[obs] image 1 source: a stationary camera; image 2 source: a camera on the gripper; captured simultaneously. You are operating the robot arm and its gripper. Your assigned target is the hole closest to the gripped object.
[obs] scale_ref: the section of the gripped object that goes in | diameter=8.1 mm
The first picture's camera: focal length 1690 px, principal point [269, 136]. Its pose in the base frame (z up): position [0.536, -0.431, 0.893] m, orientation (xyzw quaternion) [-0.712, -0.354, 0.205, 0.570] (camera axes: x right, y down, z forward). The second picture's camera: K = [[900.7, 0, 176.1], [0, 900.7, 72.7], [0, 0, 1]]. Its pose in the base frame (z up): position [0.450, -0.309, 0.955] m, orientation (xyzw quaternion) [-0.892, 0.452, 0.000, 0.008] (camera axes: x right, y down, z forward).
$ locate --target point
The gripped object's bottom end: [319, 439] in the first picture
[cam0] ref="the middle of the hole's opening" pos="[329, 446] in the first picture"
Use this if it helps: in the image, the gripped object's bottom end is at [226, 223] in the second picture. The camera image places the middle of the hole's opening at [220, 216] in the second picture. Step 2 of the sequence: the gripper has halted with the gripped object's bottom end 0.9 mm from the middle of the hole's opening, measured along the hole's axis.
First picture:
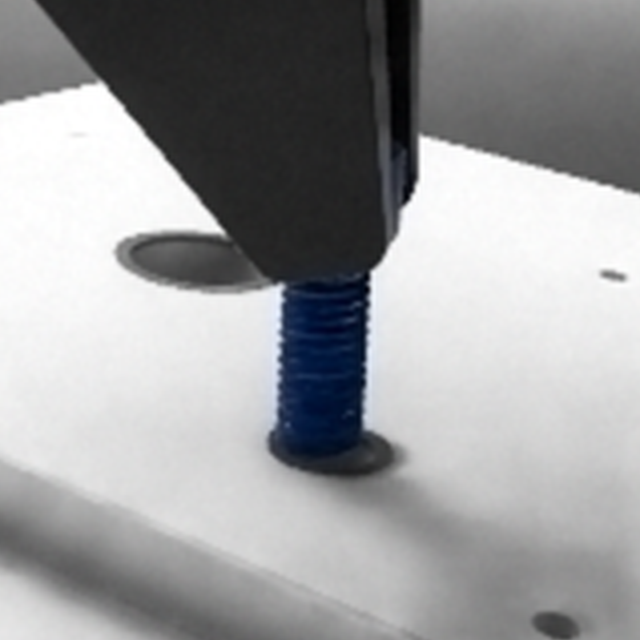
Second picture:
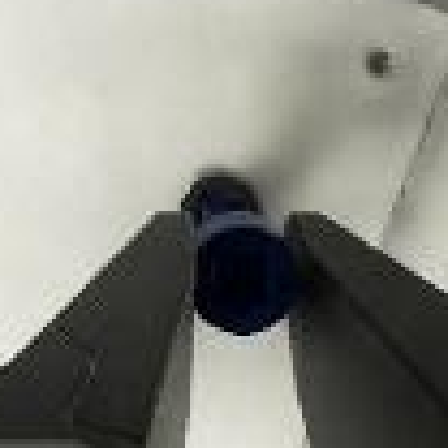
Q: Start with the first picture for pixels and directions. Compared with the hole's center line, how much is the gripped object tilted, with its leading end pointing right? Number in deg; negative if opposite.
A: 5

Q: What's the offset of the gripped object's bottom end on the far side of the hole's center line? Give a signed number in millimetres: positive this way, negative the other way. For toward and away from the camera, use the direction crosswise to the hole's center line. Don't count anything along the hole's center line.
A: -1

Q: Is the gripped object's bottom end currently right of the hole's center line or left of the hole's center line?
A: Left
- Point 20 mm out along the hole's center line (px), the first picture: [356, 243]
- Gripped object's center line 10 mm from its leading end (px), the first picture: [323, 338]
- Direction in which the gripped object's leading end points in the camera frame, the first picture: [-0.03, 0.96, 0.27]
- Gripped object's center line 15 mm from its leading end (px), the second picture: [234, 250]
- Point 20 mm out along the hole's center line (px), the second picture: [227, 239]
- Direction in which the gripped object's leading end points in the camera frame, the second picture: [-0.01, -0.06, 1.00]
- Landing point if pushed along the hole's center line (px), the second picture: [226, 222]
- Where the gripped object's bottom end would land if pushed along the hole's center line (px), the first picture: [317, 448]
